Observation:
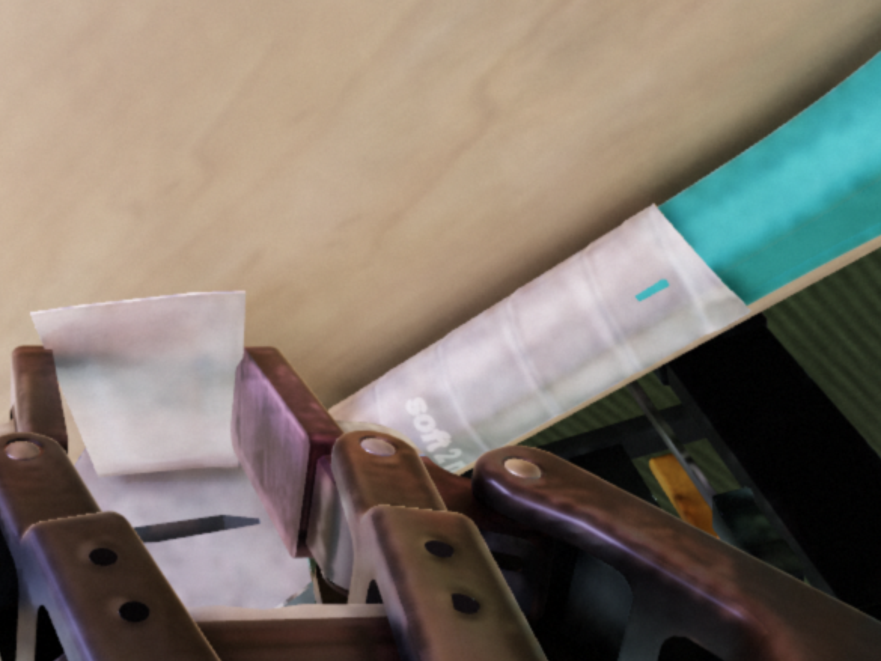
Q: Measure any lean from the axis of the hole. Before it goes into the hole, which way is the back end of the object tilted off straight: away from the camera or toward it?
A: The back end is tilted 18° toward the camera.
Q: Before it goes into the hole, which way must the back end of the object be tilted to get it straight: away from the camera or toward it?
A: The back end must be tilted 18° away from the camera.
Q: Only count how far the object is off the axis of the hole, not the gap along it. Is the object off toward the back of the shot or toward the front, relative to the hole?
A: Toward the back
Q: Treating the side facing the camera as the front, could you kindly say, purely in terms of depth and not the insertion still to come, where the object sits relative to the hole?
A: Behind it
